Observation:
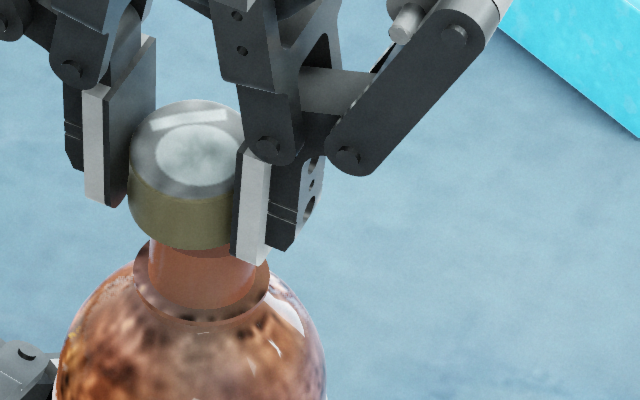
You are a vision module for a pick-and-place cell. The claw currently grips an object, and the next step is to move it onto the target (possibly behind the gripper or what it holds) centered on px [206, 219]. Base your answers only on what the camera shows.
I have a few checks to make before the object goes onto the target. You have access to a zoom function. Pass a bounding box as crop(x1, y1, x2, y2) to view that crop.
crop(50, 90, 290, 330)
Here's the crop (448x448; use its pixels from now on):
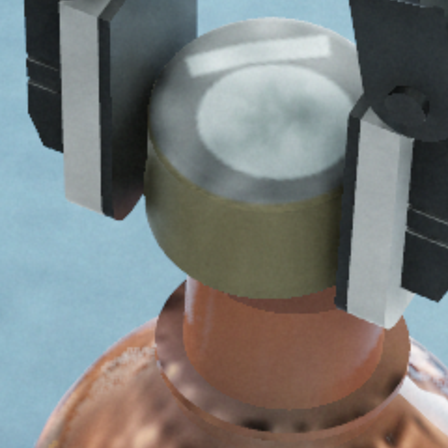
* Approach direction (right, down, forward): [-0.09, 0.72, 0.68]
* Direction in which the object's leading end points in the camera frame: [-0.03, 0.61, 0.79]
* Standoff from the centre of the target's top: 6 mm
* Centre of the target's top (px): [291, 242]
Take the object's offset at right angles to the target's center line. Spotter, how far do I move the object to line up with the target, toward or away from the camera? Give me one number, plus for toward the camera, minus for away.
+1 mm
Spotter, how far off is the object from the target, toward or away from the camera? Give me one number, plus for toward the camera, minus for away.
-1 mm
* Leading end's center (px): [271, 199]
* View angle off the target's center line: 46°
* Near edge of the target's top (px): [286, 314]
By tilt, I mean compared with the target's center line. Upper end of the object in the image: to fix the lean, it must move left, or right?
right
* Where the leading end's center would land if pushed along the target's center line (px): [268, 234]
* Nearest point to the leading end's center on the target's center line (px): [294, 207]
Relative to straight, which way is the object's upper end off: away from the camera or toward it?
Its upper end is off toward the camera.
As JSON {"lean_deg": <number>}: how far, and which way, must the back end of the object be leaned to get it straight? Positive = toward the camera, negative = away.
{"lean_deg": -9}
